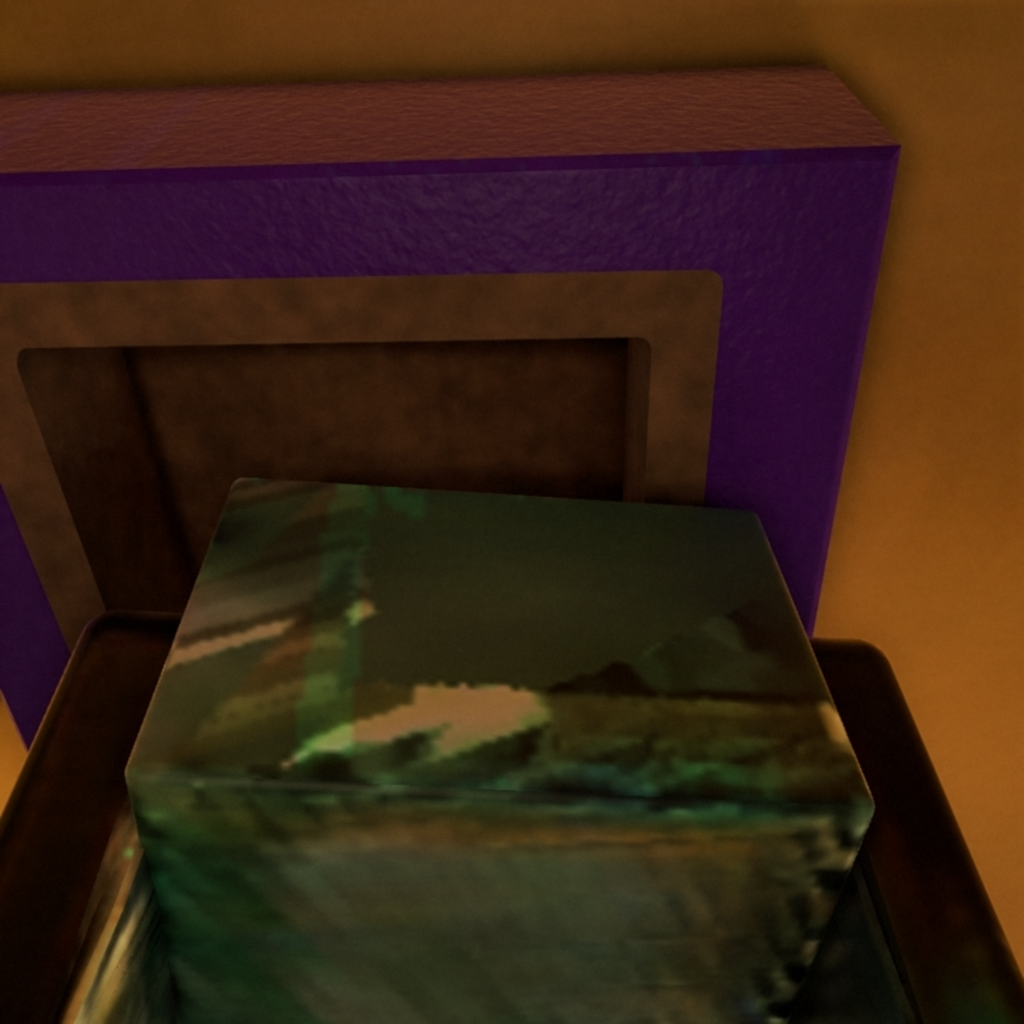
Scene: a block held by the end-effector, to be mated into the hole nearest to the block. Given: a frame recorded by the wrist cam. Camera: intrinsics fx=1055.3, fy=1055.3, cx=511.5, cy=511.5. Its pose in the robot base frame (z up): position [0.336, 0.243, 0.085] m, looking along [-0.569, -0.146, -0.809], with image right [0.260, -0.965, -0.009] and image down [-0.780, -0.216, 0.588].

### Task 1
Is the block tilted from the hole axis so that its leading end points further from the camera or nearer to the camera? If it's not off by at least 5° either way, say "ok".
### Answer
ok

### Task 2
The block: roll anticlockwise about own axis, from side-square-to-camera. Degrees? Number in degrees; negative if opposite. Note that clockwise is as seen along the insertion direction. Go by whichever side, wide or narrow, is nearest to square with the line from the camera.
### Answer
-2.9

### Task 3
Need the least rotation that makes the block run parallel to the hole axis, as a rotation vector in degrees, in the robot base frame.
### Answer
[-1, -2, 0]

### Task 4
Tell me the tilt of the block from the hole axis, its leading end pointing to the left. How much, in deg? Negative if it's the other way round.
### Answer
1.1

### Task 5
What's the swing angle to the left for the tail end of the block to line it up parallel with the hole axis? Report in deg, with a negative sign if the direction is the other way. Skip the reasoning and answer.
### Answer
1.1

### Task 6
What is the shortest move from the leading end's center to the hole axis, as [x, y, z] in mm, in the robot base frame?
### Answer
[4.3, 10.8, 0.0]

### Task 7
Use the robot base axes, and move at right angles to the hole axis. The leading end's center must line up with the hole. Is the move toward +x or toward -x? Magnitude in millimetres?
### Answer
+x, 4 mm

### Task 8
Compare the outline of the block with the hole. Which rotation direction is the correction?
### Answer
Counterclockwise

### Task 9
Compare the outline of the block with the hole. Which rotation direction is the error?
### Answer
Clockwise

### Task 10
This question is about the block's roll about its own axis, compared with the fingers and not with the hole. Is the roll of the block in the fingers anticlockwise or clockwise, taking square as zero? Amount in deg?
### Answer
0.0°

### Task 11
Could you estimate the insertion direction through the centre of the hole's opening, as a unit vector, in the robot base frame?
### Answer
[0.00, 0.00, -1.00]

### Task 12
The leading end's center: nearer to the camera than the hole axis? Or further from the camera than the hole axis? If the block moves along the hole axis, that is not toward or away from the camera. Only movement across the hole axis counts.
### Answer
Further

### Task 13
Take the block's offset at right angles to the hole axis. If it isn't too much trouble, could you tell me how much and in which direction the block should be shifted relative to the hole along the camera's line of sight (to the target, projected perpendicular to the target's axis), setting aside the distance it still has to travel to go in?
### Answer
6 mm toward the camera

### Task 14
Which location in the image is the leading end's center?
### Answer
[483, 688]

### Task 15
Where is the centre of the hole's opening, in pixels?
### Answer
[367, 600]

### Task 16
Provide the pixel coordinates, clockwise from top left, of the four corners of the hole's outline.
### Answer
[12, 349], [652, 332], [630, 785], [165, 792]

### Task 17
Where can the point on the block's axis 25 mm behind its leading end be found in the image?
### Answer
[479, 969]

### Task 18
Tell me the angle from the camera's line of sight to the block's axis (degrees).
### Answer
44.2°

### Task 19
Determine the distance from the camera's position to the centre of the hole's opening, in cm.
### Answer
8.6 cm

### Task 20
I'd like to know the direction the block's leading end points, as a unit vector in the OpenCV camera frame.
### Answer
[-0.01, -0.57, 0.82]

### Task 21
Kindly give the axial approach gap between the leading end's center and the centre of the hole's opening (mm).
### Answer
3 mm

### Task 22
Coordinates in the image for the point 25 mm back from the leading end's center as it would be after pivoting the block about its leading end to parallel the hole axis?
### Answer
[470, 974]

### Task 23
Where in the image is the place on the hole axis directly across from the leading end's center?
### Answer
[363, 624]

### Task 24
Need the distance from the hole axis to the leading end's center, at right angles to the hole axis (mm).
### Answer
12 mm
